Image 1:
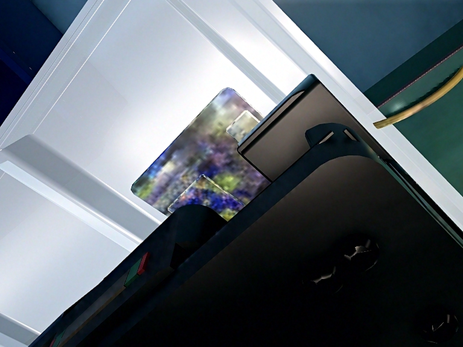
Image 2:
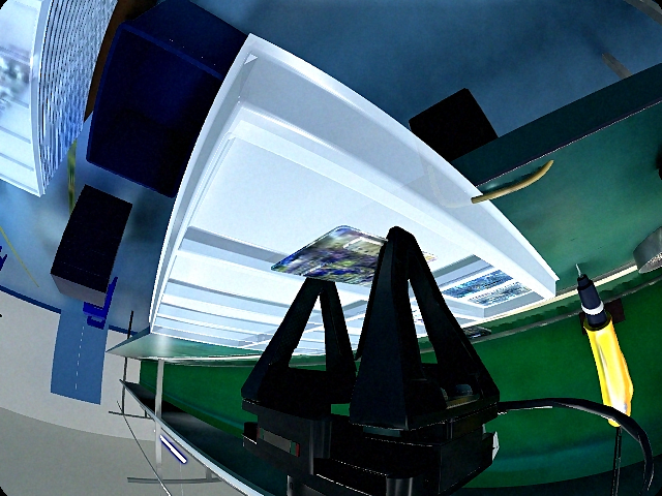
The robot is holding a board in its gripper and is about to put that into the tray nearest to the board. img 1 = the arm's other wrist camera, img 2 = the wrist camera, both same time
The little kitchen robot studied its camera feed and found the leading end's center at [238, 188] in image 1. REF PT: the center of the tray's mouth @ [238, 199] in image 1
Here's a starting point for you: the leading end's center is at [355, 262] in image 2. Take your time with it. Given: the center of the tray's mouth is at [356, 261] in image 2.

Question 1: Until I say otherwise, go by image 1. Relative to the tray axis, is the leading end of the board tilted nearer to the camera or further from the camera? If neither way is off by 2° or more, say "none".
nearer
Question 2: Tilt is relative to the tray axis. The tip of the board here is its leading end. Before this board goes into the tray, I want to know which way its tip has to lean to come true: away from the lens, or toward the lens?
Away from the lens
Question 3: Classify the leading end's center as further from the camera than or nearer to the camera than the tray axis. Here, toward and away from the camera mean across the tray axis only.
nearer
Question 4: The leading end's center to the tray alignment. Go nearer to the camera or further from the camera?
further
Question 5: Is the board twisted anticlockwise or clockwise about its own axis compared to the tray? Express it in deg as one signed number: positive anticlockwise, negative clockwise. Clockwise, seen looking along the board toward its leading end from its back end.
-0.9
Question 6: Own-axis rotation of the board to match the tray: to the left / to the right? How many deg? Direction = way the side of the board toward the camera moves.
0.9° left
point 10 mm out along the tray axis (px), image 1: [240, 212]
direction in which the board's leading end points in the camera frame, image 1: [-0.06, -0.51, 0.86]
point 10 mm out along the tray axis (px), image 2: [357, 278]
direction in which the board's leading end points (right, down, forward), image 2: [-0.04, -0.92, 0.38]
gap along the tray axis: 4 mm
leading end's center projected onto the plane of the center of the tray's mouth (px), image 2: [355, 254]
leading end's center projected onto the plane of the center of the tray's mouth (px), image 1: [237, 183]
